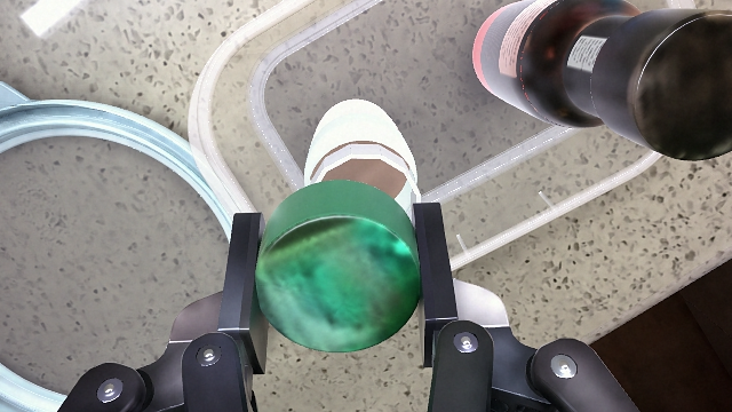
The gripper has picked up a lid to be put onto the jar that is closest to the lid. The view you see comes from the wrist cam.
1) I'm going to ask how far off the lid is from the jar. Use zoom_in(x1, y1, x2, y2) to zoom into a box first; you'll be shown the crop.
zoom_in(190, 110, 490, 410)
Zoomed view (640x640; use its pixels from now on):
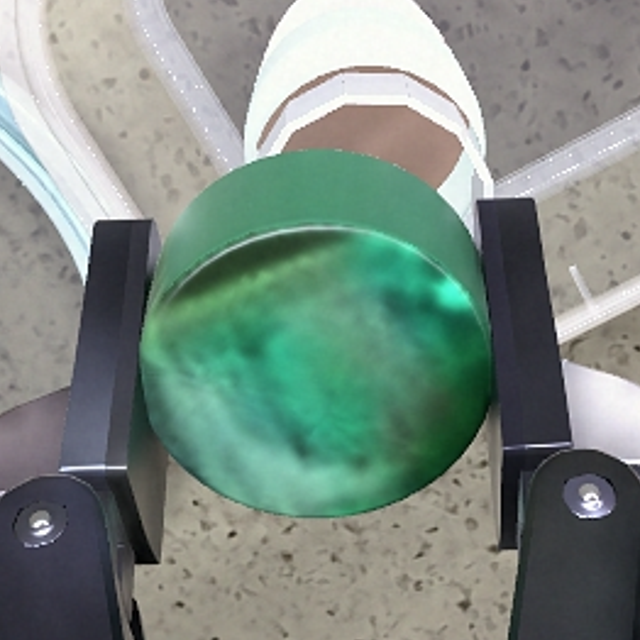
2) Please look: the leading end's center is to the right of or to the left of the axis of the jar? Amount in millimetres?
left, 7.6 mm
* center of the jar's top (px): (372, 211)
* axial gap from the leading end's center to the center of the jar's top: 28.9 mm
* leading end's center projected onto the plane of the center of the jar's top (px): (321, 223)
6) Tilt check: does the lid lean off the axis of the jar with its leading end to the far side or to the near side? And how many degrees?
near side, 11°
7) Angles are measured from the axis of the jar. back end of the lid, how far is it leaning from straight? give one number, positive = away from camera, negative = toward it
+11°
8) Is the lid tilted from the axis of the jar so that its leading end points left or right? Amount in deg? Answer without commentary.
right, 1°
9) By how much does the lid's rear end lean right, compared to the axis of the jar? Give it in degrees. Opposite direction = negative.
-1
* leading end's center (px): (320, 298)
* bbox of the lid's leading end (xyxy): [154, 148, 483, 430]
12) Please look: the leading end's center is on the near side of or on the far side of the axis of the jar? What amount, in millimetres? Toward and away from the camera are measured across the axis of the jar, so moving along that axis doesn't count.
far side, 1.5 mm
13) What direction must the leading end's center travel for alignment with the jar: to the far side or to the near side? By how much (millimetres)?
near side, 1.5 mm
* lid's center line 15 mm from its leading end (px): (317, 370)
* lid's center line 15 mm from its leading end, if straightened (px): (318, 349)
